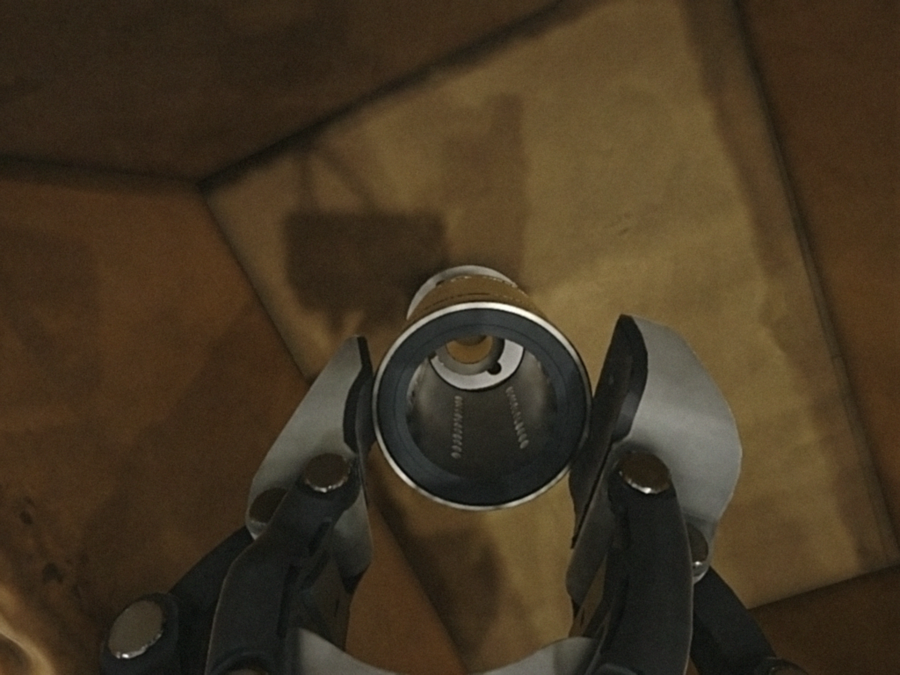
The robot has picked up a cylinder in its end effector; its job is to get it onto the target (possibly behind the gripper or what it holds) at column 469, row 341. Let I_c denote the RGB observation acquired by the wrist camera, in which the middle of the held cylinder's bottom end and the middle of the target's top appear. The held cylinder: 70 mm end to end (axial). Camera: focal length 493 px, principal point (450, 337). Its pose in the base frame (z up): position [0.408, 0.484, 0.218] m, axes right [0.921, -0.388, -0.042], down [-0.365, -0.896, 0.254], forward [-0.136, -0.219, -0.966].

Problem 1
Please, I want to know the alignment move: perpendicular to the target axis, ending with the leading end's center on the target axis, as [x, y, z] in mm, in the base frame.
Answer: [-2.9, -0.9, 0.0]
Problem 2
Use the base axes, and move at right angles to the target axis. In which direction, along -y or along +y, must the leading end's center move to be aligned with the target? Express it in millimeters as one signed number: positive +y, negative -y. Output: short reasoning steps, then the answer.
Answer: Move right ≈ -2.3 mm, along [0.92, -0.39, 0.00]
Move toward the bottom of the picture ≈ 2.0 mm, along [-0.39, -0.92, 0.00]
y: -2.3 × -0.39 + 2.0 × -0.92 = -0.9 mm
Answer: -0.9
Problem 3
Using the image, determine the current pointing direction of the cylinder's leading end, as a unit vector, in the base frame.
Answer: [-0.03, -0.04, -1.00]
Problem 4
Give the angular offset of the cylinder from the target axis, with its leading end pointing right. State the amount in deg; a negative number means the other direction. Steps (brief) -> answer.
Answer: Leading end at (475, 343)
50 mm back along its center line: (478, 384)
If it were straight, that would be at (476, 393)
The difference has a component of 1.8 px right
At about 3.72 px/mm, that's 1.8 / 3.72 = 0.5 mm
Its rear end leans asin(0.5 / 50) = 1° that way, so its leading end points left
Answer: -1
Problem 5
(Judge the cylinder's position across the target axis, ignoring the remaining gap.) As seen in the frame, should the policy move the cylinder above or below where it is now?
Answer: Below
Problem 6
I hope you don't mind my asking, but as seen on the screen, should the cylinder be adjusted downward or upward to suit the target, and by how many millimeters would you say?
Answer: Downward, 2.0 mm
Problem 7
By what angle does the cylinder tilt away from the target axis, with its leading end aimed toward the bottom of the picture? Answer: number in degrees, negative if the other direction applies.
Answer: 3
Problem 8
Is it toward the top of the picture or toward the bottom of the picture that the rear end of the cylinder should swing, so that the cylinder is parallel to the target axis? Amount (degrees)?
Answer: 3° down
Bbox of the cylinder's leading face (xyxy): [405, 273, 545, 409]
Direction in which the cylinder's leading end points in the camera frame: [0.03, -0.21, 0.98]
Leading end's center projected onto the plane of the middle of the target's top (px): (474, 336)
